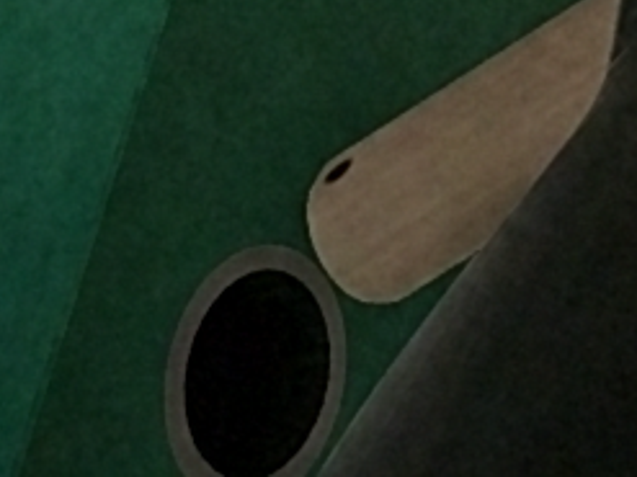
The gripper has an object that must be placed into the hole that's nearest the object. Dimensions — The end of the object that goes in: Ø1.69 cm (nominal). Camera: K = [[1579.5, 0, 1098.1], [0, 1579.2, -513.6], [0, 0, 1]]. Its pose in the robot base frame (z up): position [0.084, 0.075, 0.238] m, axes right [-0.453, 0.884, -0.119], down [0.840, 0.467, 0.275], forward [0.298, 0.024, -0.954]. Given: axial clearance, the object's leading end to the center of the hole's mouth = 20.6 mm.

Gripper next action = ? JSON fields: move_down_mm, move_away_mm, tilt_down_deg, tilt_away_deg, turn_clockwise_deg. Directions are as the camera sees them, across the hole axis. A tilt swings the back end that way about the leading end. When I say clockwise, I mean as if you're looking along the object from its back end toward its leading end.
{"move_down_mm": 11.6, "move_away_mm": 8.2, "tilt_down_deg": 18, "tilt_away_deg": -6, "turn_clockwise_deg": 0}

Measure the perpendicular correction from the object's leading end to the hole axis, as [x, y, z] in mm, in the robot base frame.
[9.6, 10.4, -0.2]

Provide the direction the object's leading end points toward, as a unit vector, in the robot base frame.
[0.83, -0.49, 0.26]

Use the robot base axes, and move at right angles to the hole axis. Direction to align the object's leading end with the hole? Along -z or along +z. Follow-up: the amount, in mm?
0.2 mm -z

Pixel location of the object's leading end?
[354, 236]

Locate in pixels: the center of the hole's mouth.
[261, 371]

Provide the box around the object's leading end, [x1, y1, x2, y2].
[300, 166, 404, 310]

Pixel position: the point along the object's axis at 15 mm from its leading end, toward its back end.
[469, 163]

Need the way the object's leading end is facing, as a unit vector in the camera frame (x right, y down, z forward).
[-0.84, 0.54, -0.01]

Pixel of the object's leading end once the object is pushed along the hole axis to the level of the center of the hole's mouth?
[202, 274]
